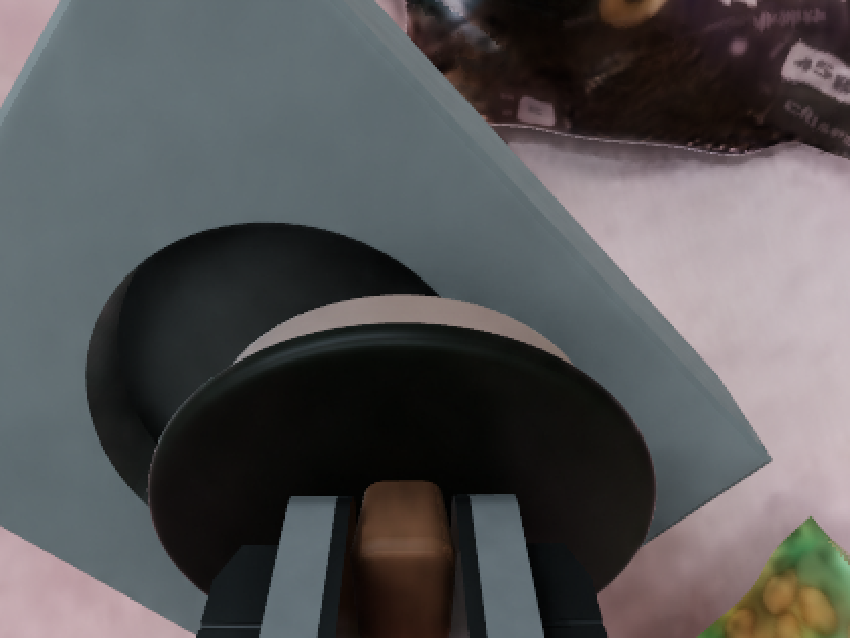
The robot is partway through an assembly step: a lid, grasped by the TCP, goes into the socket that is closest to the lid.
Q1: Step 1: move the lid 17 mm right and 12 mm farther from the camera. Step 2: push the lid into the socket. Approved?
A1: Not yet. That move goes the wrong way. Swing the lid's back end 4° left and 12° closer to the camera, pivoting on its leading end. Shift the lid 17 mm left and 12 mm farther from the camera. Then push it straight in.
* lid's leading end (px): (404, 453)
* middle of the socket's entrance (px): (291, 423)
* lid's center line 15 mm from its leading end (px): (404, 543)
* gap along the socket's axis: 20 mm
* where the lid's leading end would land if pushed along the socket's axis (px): (408, 379)
